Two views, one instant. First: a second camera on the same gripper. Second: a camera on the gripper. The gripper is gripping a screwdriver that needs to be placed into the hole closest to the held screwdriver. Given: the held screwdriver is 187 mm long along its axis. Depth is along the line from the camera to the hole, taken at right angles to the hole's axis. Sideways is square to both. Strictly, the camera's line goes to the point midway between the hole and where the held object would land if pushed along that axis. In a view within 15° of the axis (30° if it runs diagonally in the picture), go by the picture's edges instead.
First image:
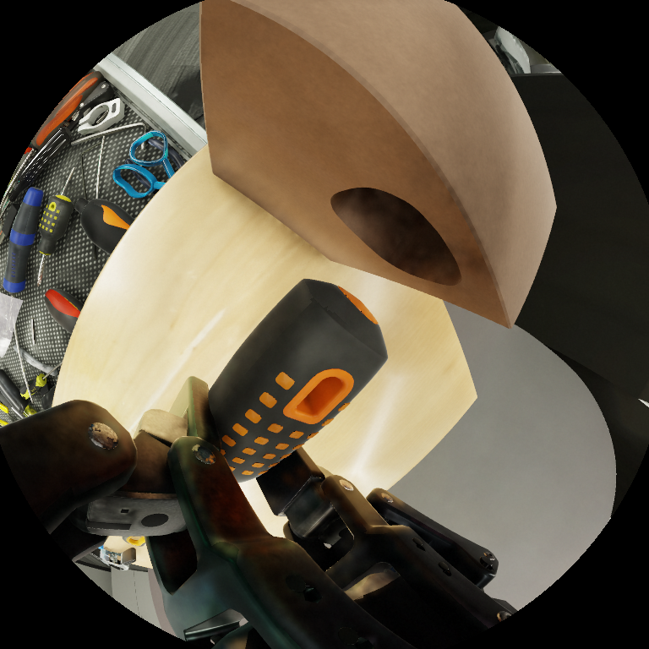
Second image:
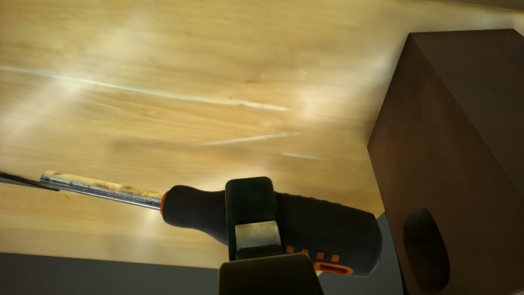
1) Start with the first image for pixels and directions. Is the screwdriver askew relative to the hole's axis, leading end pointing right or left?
Right

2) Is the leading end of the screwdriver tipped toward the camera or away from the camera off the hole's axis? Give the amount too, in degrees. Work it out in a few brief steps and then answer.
If it were straight, the screwdriver would be seen about 85° from end-on
It's seen about 93° from end-on
Its tail end leans 93 - 85 = 8° away from the camera, so its leading end points toward the camera
Final answer: Toward, 8°

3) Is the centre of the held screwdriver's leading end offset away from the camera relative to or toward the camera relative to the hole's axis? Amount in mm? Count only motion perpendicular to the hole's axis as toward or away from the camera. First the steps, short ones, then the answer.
The first image: leading end at (360, 301), hole at (393, 239)
The second image: leading end at (380, 247), hole at (422, 249)
Let g be the gap along the axis, d the offset away from the first image's camera, and s the offset to the right in the first image
s ≈ 2.1 mm
In the first image it looks 16.8 mm out along the axis: 0.93 g + 0.37 d - 0.01 s = 16.8
In the second image it looks -0.4 mm across the axis (down is positive): -0.57 d + 0.82 s = -0.4
Solving: g = 16.6 mm, d = 3.7 mm
Final answer: Away, 3.7 mm

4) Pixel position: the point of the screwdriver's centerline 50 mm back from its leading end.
(249, 419)

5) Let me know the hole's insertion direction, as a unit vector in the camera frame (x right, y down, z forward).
[0.58, -0.81, -0.08]

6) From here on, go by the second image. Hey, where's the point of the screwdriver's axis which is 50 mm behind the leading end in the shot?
(274, 225)

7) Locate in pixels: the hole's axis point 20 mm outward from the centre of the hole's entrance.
(376, 248)

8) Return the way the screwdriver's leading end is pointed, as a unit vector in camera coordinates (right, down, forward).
[0.97, 0.15, -0.18]

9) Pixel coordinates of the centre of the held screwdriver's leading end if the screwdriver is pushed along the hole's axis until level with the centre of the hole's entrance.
(418, 248)

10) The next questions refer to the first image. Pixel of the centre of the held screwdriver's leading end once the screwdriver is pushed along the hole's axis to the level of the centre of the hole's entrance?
(397, 248)
